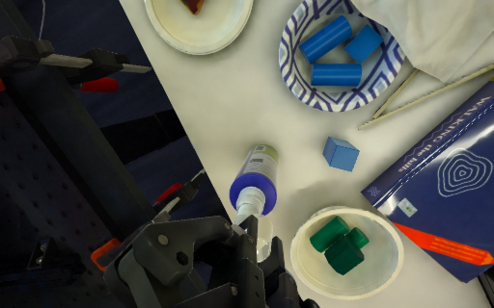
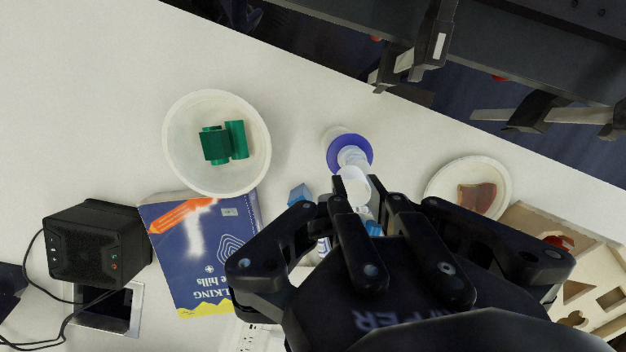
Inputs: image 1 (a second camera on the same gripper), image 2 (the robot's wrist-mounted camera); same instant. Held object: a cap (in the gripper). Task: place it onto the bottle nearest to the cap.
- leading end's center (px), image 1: [258, 227]
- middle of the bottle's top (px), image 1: [244, 223]
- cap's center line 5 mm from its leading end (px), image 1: [257, 230]
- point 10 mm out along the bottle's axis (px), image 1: [242, 230]
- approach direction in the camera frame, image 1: [0.15, -0.27, 0.95]
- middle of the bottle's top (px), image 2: [360, 169]
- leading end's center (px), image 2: [349, 178]
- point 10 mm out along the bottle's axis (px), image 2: [362, 172]
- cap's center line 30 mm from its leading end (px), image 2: [356, 193]
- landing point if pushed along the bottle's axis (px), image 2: [349, 178]
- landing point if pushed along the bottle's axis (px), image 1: [258, 225]
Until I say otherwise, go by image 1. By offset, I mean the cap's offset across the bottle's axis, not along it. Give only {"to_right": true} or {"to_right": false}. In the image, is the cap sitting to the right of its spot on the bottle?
{"to_right": true}
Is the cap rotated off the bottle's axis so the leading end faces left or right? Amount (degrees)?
left, 2°
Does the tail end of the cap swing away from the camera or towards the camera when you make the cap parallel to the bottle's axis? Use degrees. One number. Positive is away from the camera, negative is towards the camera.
4
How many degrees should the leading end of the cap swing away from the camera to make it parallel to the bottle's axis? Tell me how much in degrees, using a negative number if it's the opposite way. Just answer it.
-4
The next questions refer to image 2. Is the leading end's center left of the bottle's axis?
yes
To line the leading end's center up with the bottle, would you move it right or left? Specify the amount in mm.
right, 9.2 mm
